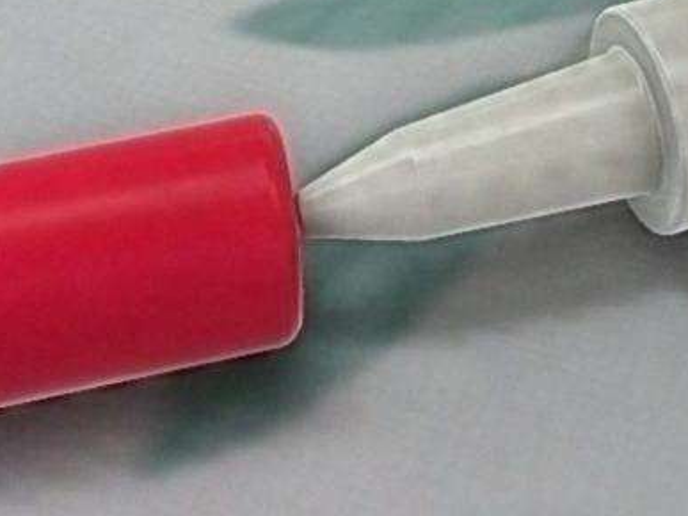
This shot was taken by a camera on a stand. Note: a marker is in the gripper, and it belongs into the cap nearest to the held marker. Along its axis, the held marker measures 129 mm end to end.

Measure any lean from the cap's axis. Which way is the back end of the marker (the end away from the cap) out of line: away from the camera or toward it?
Away from the camera
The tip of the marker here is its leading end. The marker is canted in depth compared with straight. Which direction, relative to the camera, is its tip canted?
Toward the camera
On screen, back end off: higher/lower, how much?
Higher, 4°
